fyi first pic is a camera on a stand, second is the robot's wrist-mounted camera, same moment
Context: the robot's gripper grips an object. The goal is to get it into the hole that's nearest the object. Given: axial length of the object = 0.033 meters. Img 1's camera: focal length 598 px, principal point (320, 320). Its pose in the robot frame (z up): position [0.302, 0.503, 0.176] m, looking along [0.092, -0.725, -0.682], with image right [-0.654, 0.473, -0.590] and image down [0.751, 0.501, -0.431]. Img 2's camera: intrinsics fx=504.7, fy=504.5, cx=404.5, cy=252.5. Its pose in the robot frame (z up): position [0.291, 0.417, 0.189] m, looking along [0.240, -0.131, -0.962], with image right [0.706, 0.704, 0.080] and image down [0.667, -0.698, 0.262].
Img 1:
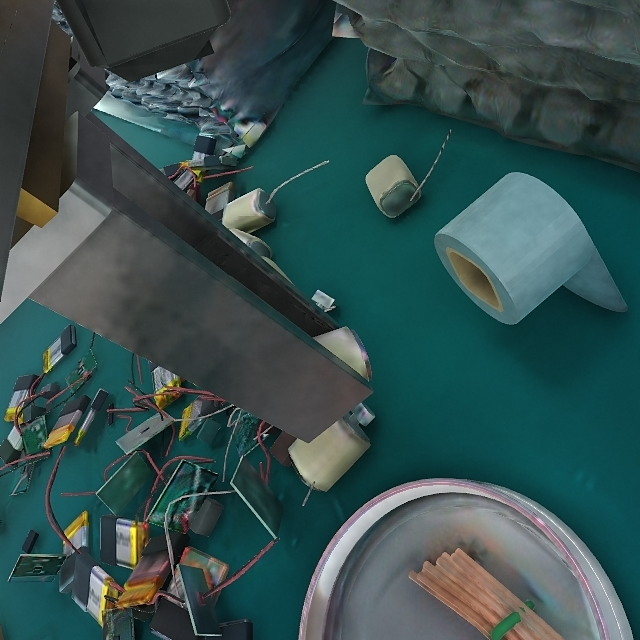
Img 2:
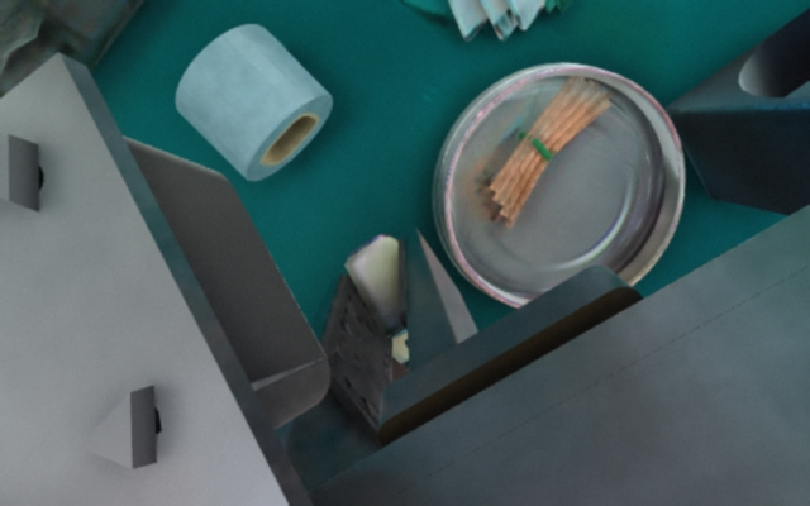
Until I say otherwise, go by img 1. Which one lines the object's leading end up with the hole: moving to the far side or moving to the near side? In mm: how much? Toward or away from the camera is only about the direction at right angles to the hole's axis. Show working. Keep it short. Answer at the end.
Img 1: leading end at (363, 354), hole at (474, 279)
Img 2: leading end at (368, 247), hole at (291, 139)
Let g be the gap along the axis, d the offset away from img 1's camera, and s the offset downward in img 1
s ≈ -4.0 mm
In img 1 it looks 35.9 mm out along the axis: 0.96 g + 0.29 d = 35.9
In img 2 it looks -5.9 mm across the axis (right is positive): -0.55 d + 0.84 s = -5.9
Solving: g = 36.0 mm, d = 4.6 mm
Answer: 4.6 mm to the near side
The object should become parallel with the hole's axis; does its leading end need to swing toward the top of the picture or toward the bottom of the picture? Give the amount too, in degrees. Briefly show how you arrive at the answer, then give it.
Leading end at (363, 354)
10 mm back along its center line: (329, 366)
If it were straight, that would be at (335, 377)
The difference has a component of 12.2 px toward the top of the picture
At about 3.61 px/mm, that's 12.2 / 3.61 = 3.4 mm
Its back end leans asin(3.4 / 10) = 20° that way, so its leading end points toward the bottom of the picture
Answer: 20 deg up
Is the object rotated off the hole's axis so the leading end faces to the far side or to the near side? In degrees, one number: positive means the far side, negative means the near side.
5
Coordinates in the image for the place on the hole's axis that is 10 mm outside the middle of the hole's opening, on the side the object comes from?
(446, 302)
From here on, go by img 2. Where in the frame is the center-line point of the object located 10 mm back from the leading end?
(386, 277)
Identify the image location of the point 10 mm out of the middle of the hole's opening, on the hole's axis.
(316, 165)
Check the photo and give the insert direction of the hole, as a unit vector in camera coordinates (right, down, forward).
[-0.71, -0.71, -0.03]
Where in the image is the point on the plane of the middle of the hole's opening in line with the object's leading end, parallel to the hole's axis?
(277, 155)
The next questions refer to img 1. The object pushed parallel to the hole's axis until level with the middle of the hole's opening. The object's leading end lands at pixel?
(460, 271)
